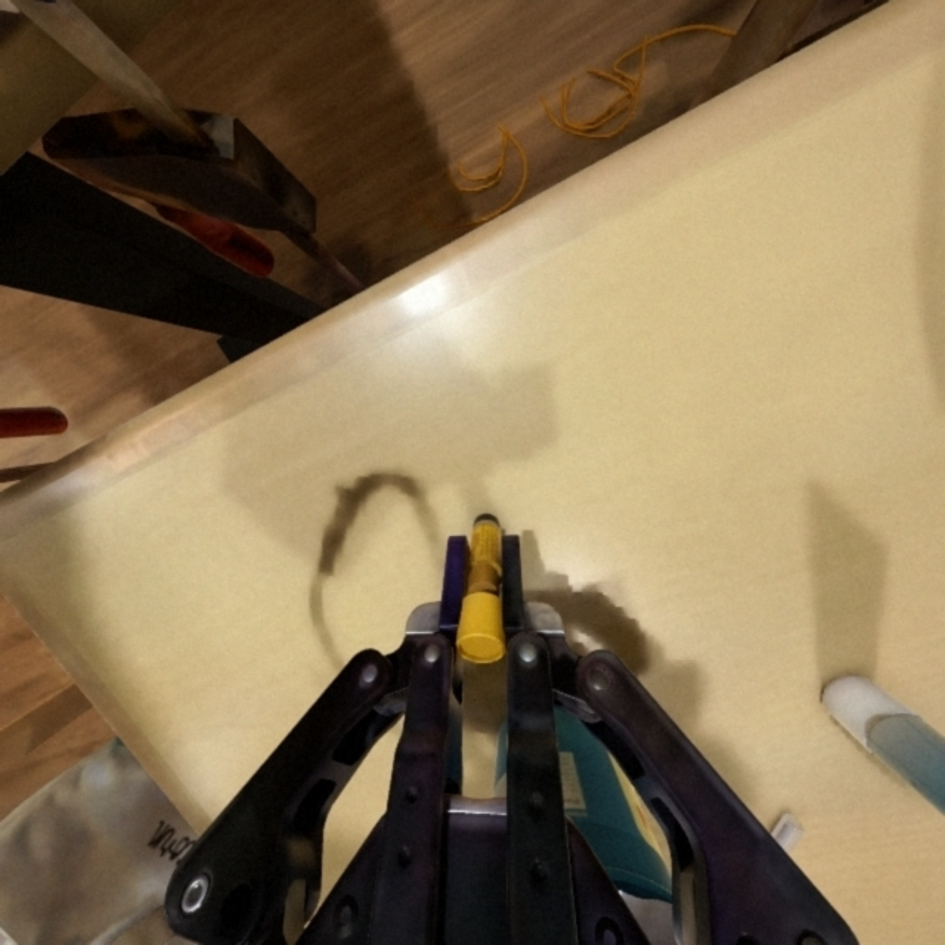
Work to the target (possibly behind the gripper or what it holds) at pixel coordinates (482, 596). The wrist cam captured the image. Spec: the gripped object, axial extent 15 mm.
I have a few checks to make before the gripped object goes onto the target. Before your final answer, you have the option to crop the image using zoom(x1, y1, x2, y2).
zoom(390, 520, 540, 670)
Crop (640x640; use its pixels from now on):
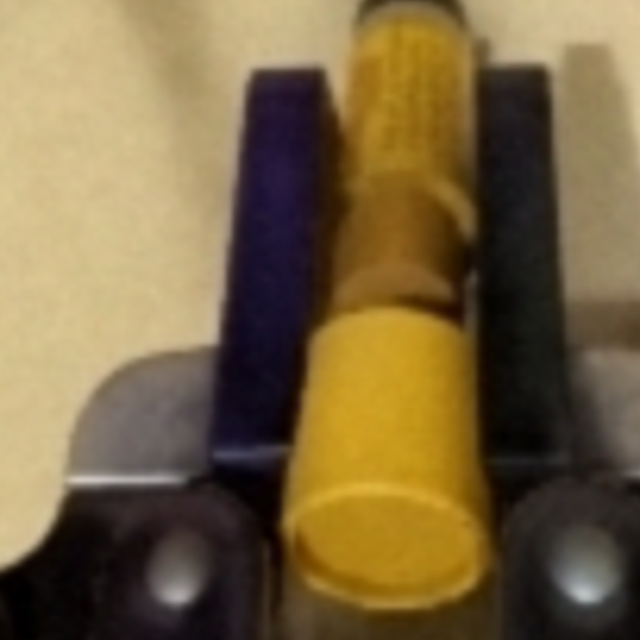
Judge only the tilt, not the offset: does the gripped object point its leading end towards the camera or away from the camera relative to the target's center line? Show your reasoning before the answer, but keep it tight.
If it were straight, the gripped object would be seen about 35° from end-on
It's seen about 53° from end-on
Its back end leans 53 - 35 = 18° away from the camera, so its leading end points towards the camera
Answer: towards
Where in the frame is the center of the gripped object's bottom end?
(395, 367)
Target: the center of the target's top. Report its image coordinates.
(395, 324)
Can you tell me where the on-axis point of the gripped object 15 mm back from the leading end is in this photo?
(385, 548)
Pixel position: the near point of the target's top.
(399, 261)
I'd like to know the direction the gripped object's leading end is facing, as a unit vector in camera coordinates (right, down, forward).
[0.07, -0.52, 0.85]
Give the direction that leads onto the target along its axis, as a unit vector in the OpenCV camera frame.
[0.06, -0.22, 0.97]
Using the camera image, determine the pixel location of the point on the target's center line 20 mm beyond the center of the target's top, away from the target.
(386, 494)
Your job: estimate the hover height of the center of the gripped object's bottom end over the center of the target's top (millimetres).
3.5 mm
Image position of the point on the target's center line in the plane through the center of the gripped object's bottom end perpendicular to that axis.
(394, 349)
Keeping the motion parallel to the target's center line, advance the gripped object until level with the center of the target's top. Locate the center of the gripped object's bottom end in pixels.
(396, 342)
